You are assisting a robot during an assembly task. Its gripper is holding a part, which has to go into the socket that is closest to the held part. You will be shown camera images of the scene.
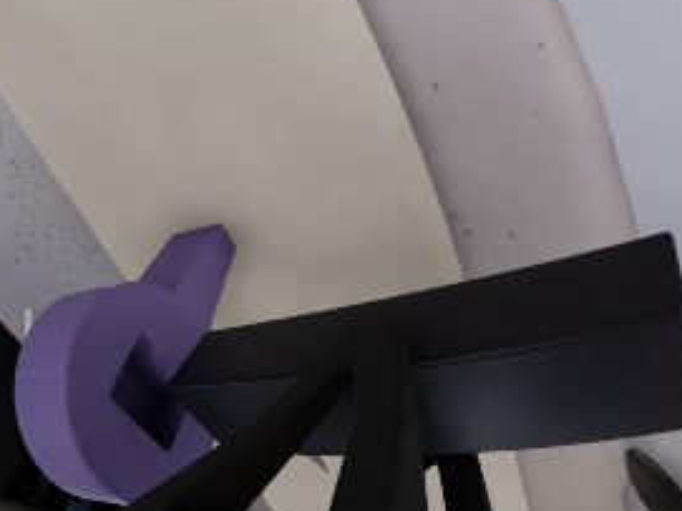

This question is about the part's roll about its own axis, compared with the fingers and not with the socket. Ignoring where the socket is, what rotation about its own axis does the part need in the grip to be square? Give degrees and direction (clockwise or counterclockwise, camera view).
6° counterclockwise
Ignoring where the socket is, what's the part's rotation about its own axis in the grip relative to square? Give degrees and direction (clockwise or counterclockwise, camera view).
6° clockwise
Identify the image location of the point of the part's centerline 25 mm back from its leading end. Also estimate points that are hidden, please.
(267,389)
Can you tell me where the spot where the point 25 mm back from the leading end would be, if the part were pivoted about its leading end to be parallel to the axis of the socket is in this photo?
(278,388)
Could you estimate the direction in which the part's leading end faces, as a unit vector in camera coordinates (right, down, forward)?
[-0.75, 0.25, 0.61]
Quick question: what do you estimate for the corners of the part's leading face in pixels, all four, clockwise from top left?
(205,330), (260,396), (225,453), (162,386)
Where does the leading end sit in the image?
(215,392)
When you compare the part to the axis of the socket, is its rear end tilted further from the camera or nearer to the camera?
nearer
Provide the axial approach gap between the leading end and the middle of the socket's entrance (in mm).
20.9
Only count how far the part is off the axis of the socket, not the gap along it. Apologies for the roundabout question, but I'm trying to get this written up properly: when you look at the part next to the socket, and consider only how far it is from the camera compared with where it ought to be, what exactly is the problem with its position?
It's too far from the camera
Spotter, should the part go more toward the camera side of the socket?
Yes
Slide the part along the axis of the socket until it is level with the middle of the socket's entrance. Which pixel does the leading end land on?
(168,394)
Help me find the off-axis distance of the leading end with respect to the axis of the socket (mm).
7.5
